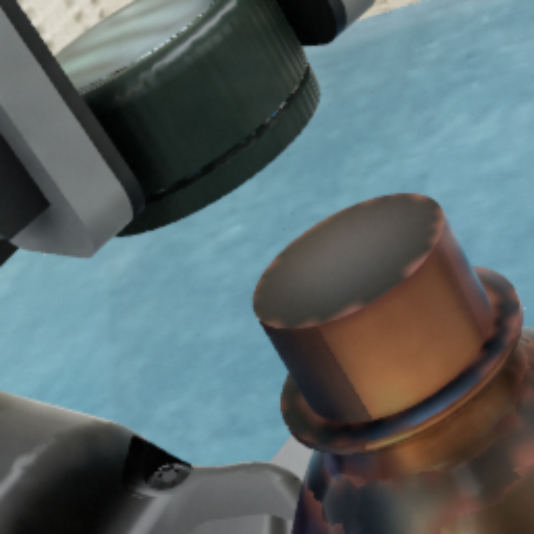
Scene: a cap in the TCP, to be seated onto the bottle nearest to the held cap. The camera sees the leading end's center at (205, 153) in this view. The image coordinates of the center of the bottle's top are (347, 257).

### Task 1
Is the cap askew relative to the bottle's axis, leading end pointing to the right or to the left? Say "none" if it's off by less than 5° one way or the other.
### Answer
none

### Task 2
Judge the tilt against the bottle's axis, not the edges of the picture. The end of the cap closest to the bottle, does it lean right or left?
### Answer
It leans right.

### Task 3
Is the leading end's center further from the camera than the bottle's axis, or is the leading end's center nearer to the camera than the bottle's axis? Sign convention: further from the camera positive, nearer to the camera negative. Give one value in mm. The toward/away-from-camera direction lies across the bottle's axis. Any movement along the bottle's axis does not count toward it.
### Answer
-9

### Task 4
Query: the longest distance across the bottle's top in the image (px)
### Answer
214

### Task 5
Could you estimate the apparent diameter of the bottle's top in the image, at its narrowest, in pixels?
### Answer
95

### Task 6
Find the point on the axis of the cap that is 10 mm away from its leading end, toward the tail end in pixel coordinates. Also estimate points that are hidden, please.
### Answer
(157, 77)

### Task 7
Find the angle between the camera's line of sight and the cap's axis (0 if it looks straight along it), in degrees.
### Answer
70.9

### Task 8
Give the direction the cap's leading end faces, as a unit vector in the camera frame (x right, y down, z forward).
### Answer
[0.46, 0.83, 0.30]

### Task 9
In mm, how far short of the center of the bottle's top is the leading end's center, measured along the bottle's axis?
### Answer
24 mm

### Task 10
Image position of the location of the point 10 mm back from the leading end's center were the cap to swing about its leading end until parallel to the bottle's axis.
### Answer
(160, 76)

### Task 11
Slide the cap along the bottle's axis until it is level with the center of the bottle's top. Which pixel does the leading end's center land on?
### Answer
(304, 324)
